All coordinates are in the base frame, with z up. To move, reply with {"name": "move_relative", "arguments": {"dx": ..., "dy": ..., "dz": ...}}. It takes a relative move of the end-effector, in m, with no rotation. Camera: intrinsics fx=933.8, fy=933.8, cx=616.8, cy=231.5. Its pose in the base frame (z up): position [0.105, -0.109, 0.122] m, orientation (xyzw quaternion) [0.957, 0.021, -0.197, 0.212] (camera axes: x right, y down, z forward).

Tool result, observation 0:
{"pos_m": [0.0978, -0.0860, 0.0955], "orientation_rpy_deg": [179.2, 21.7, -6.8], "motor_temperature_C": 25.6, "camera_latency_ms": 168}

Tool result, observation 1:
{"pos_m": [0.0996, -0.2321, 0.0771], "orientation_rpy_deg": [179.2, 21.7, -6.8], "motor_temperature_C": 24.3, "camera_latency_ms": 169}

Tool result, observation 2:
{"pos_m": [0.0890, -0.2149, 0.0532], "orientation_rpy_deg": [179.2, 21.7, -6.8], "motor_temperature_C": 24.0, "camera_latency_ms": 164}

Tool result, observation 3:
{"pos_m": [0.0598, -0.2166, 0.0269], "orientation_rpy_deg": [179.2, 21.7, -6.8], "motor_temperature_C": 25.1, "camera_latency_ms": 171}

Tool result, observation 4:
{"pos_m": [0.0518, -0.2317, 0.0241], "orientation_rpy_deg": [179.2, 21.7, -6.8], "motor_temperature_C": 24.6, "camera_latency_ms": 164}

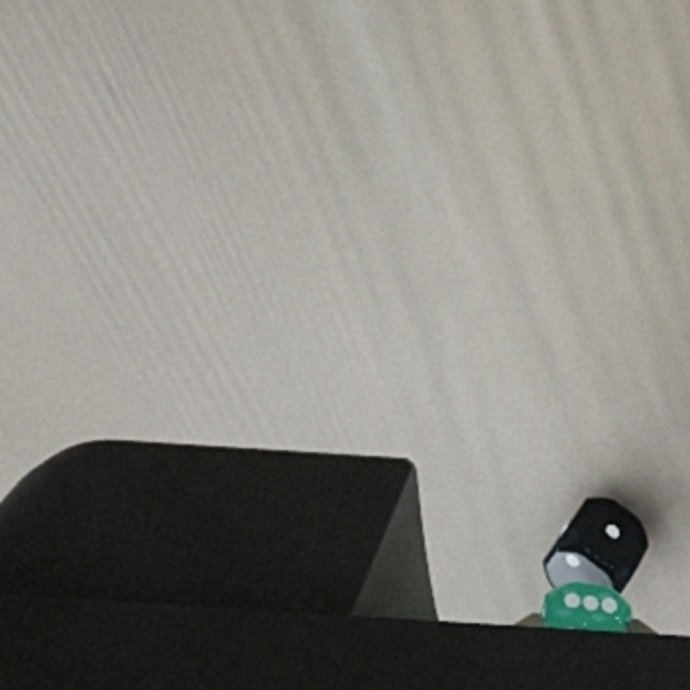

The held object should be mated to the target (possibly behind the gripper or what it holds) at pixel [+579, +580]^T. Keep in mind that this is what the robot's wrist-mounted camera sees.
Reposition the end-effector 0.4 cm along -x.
{"name": "move_relative", "arguments": {"dx": -0.0040, "dy": 0.0000, "dz": 0.0000}}
